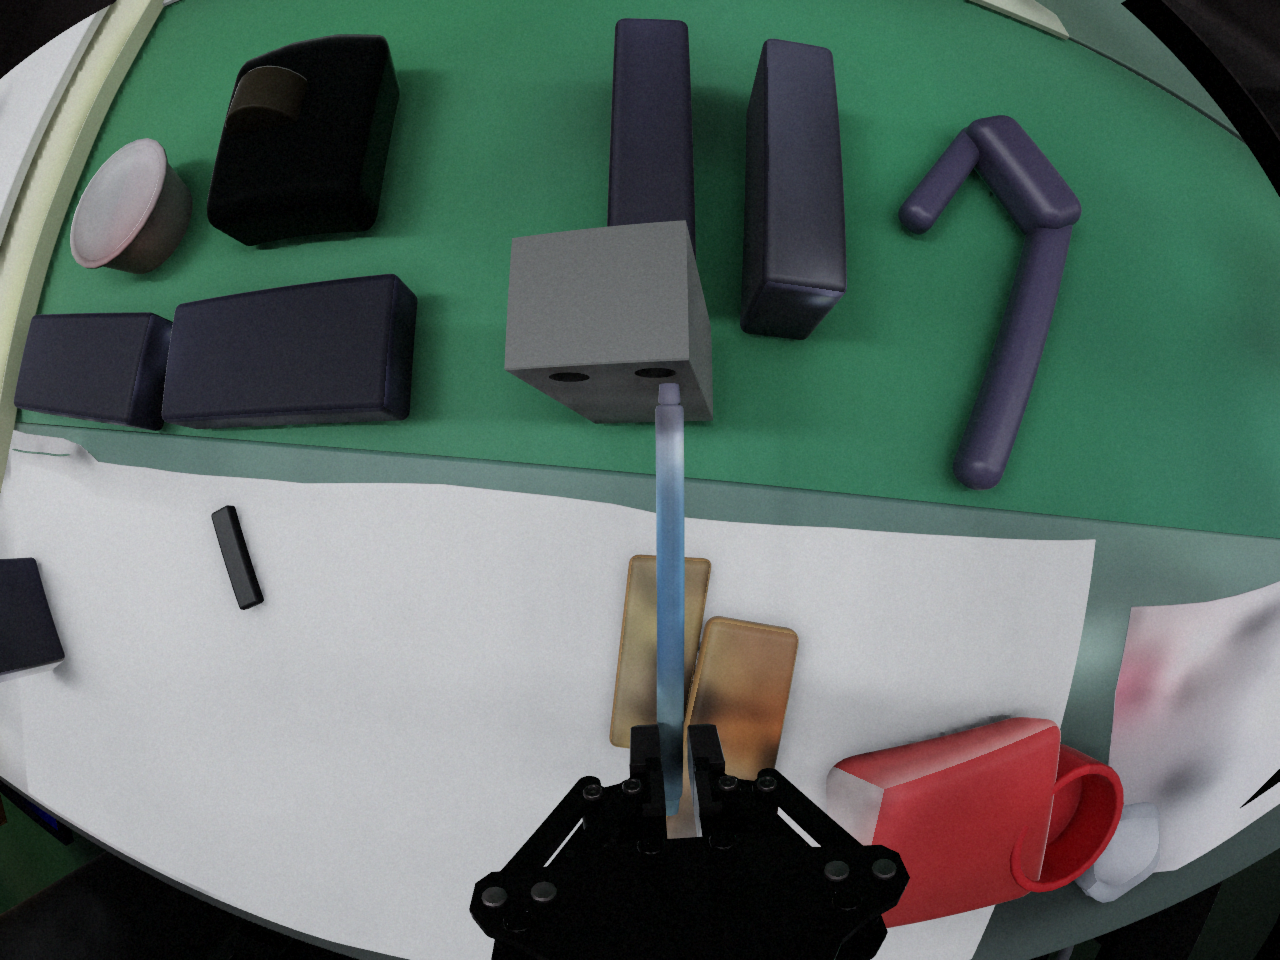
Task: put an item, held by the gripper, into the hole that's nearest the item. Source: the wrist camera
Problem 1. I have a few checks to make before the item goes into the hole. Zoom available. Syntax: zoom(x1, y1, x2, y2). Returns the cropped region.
zoom(590, 330, 750, 490)
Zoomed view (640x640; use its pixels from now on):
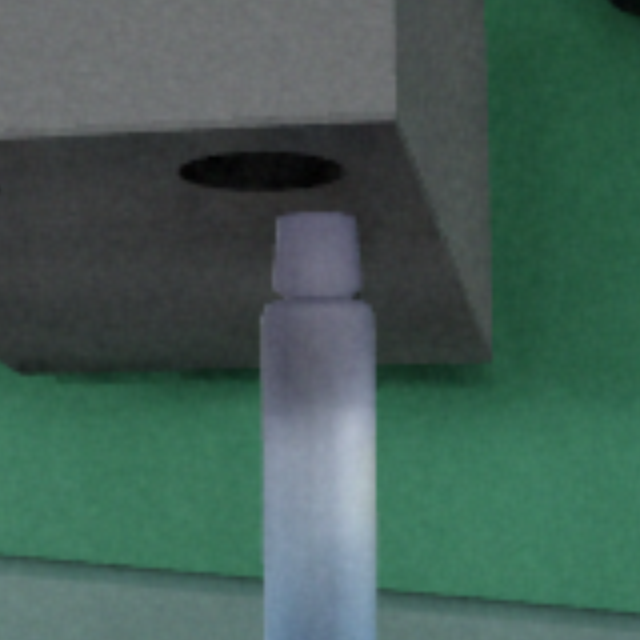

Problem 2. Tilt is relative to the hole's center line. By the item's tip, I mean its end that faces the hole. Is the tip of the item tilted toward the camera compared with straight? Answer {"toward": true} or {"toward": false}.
{"toward": true}

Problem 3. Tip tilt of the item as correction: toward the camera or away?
As correction, the tip should be tilted 3° away from the camera.
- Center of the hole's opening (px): (262, 172)
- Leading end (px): (316, 218)
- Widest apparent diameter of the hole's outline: 168 px
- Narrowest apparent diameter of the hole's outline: 40 px
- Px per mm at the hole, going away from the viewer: 3.2
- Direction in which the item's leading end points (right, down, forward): [-0.01, -1.00, 0.00]
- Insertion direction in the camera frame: [0.00, -1.00, 0.06]
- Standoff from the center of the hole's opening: 4.3 mm
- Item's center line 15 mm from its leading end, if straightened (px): (318, 426)
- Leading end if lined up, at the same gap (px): (262, 229)
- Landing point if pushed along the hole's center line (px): (316, 160)
